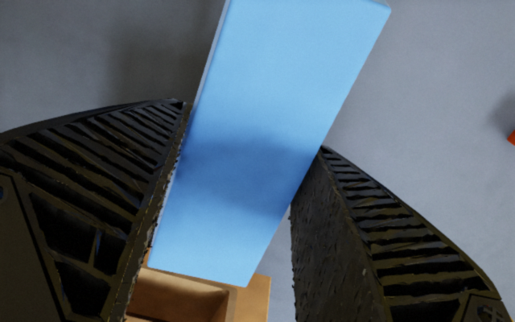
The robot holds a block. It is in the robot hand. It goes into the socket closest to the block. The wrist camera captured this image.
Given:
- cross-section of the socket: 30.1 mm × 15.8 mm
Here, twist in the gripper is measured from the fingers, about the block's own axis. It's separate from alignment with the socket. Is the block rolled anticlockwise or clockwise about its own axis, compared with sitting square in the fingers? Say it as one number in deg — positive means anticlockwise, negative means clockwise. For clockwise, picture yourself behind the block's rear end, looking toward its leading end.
+1.3
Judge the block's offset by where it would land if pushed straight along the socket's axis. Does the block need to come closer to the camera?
Yes.
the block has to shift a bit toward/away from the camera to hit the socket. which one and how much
toward, 5.0 mm
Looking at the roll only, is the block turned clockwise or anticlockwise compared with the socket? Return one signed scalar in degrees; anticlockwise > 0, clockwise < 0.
+3.1
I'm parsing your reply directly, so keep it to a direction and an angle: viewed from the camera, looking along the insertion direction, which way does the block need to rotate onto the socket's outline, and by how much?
clockwise 3.1°
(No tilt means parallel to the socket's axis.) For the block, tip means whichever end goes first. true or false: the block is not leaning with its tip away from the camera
true
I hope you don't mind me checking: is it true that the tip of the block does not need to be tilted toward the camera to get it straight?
Yes
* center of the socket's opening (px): (179, 302)
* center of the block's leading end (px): (199, 259)
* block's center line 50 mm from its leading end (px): (257, 117)
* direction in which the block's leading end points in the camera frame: [-0.33, 0.76, 0.56]
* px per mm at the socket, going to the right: 3.2
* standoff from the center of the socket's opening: 19.6 mm
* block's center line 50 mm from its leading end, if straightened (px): (254, 148)
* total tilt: 12.4°
